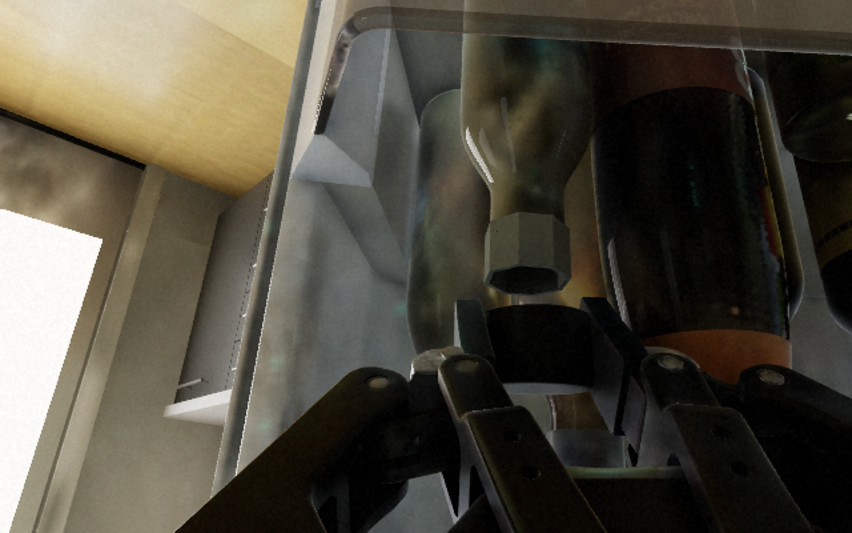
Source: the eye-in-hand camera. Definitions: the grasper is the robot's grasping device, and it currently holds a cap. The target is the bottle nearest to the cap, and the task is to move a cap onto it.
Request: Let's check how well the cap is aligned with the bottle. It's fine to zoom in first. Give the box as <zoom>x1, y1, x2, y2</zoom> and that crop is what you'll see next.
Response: <zoom>400, 190, 620, 410</zoom>
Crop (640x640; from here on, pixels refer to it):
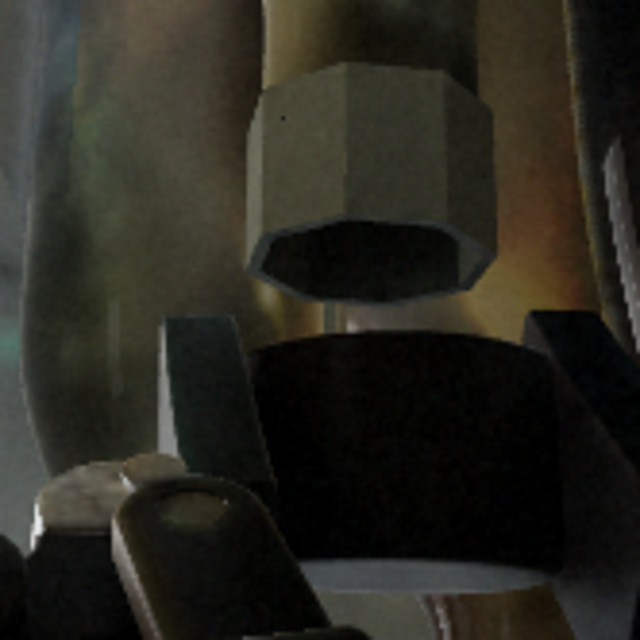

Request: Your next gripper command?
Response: Tilt the cap's rear end 6° towards the camera, pivoting on its leading end. Move the cap 2.2 mm left and 4.5 mm away from the camera. Then push it straight on.

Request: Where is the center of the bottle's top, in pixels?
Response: [367, 265]

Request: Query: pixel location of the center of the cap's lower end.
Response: [391, 367]

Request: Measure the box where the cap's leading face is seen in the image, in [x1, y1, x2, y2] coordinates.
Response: [232, 328, 557, 399]

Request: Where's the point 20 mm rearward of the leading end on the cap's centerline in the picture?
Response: [396, 579]

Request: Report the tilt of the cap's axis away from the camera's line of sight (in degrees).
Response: 77°

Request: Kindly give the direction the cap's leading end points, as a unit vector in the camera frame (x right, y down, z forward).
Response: [0.03, -0.95, 0.30]

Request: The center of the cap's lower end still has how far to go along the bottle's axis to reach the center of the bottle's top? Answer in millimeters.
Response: 12.3 mm

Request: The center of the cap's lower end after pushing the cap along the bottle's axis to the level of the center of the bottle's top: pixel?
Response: [389, 248]

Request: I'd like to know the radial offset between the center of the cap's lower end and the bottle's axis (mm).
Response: 5.0 mm
